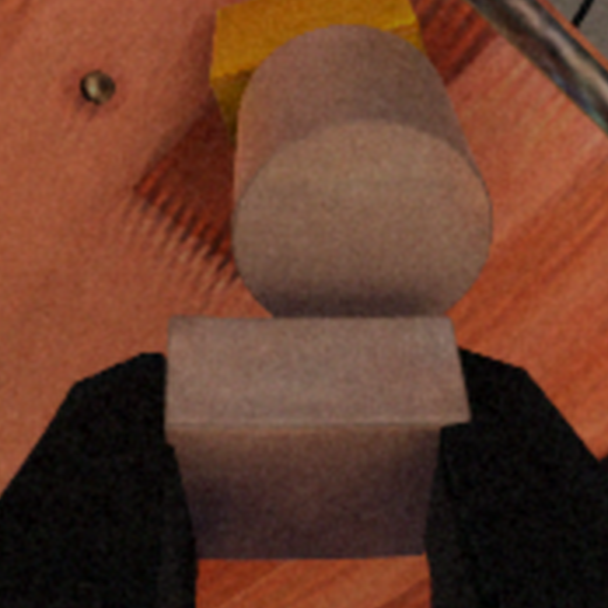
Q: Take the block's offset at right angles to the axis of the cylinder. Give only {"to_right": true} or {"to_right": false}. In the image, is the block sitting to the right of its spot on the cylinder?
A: {"to_right": false}

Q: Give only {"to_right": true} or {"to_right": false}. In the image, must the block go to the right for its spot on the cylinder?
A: {"to_right": true}

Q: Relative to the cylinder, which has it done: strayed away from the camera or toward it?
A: away

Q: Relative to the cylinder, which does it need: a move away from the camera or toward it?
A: toward

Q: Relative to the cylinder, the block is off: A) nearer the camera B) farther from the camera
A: B

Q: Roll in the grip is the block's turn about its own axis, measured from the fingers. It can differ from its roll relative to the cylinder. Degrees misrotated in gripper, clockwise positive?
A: +5.6°

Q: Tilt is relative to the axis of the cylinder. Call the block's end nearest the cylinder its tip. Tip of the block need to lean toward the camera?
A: No
